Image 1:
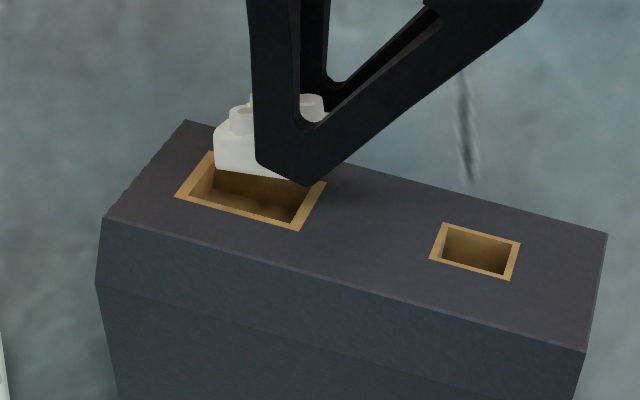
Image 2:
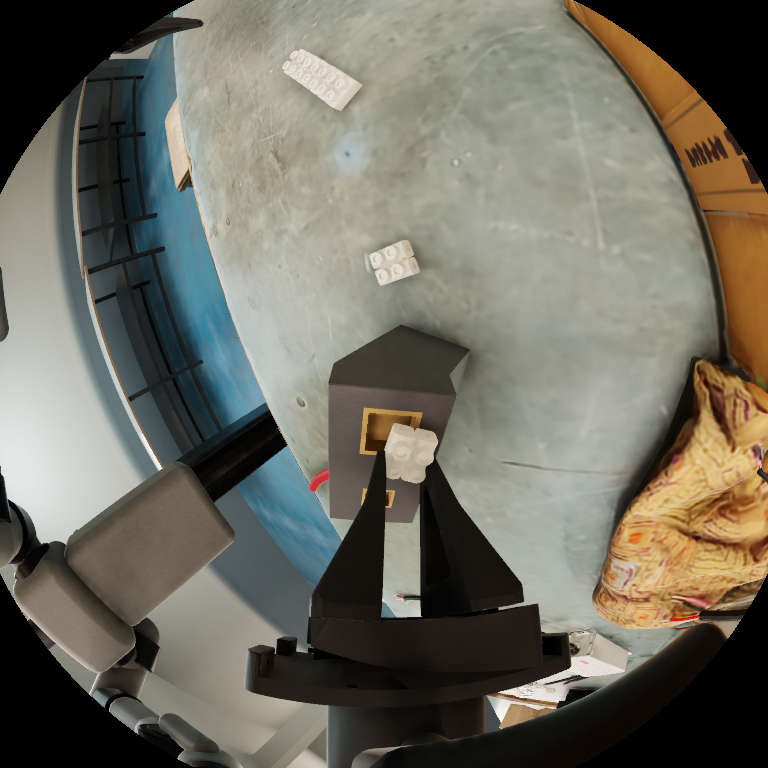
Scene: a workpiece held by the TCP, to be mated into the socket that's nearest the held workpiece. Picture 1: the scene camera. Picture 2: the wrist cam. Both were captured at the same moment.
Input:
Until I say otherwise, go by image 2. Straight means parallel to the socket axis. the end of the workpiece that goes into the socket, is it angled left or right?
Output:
left
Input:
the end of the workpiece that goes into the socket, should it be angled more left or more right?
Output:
right
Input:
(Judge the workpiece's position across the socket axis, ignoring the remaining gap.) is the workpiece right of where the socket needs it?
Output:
yes
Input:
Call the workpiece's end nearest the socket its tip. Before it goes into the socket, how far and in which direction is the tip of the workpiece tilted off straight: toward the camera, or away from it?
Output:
12° away from the camera
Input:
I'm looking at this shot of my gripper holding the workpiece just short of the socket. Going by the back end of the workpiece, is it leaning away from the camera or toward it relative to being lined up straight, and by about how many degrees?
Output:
Toward the camera, 12°
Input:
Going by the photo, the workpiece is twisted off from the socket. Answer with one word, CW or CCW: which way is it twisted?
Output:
CW
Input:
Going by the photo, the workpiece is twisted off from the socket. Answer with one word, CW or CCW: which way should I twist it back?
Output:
CCW
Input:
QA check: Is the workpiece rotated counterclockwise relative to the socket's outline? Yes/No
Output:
No
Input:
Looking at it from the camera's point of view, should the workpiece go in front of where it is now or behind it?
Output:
front
